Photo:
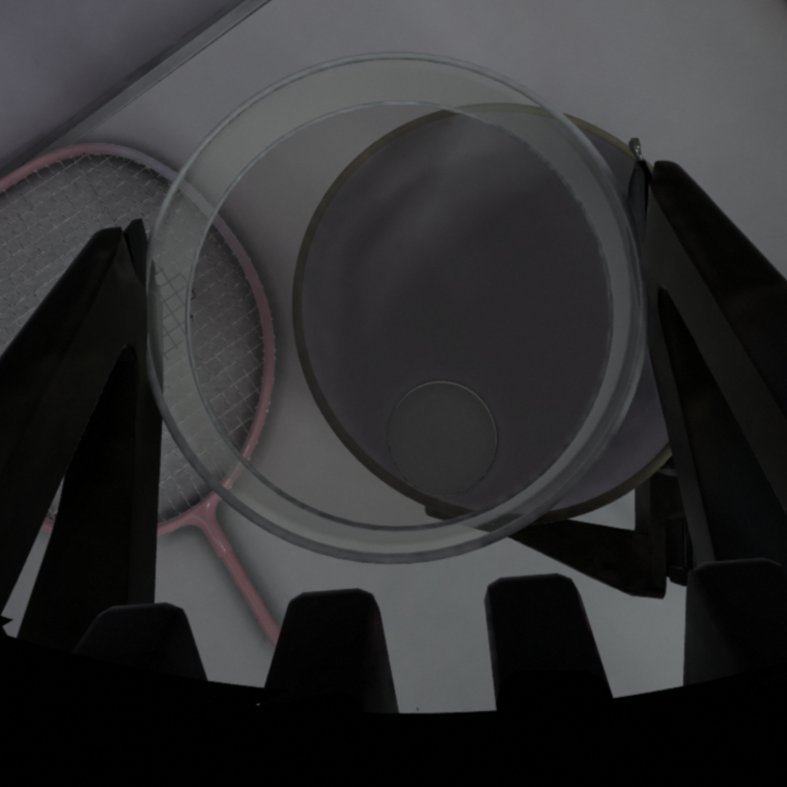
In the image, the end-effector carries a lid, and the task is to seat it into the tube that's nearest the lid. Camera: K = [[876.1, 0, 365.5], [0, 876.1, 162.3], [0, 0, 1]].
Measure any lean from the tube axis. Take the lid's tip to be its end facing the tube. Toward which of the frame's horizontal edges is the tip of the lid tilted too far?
Toward the top edge

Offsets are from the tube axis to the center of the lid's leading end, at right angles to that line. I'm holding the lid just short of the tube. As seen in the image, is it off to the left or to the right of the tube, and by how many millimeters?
To the left, 16 mm

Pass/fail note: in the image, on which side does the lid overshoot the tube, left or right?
Left

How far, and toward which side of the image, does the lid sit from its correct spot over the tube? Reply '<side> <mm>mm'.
left 16mm

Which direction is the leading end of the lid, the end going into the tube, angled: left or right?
right

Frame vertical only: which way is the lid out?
Toward the bottom

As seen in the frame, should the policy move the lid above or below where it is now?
Above
